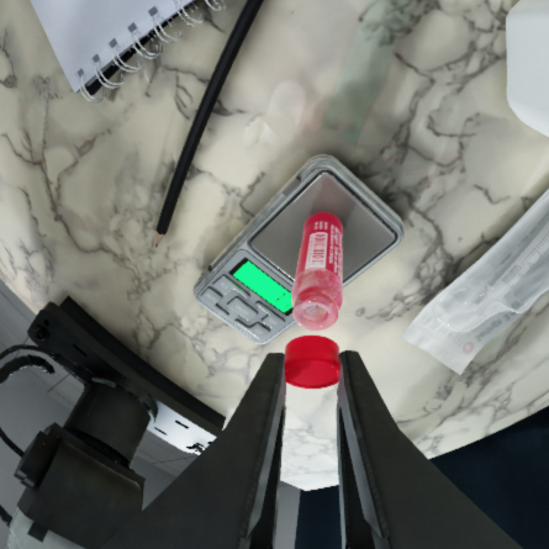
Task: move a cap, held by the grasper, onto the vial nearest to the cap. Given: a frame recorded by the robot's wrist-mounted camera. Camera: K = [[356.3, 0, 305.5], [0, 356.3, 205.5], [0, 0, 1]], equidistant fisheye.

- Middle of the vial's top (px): (315, 316)
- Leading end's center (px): (312, 349)
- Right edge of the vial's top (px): (338, 318)
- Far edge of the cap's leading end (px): (310, 363)
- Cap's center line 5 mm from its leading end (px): (312, 363)
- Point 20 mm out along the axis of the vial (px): (310, 361)

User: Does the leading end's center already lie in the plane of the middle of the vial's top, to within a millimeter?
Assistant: No
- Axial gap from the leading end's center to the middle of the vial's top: 18.1 mm
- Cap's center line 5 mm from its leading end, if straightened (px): (311, 362)
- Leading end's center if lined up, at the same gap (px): (311, 356)
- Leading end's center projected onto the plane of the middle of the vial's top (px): (316, 309)

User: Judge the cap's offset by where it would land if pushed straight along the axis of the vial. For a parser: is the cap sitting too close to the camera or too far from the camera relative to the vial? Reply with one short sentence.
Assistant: It is too close to the camera.

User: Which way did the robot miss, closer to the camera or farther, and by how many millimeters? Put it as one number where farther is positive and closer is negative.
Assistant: -3.2 mm

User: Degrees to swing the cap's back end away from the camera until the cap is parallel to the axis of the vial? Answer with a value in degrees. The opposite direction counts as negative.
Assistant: -8

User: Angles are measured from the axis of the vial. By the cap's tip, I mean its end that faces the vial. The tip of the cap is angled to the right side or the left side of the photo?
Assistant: It is angled to the left side.

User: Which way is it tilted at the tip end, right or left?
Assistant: left
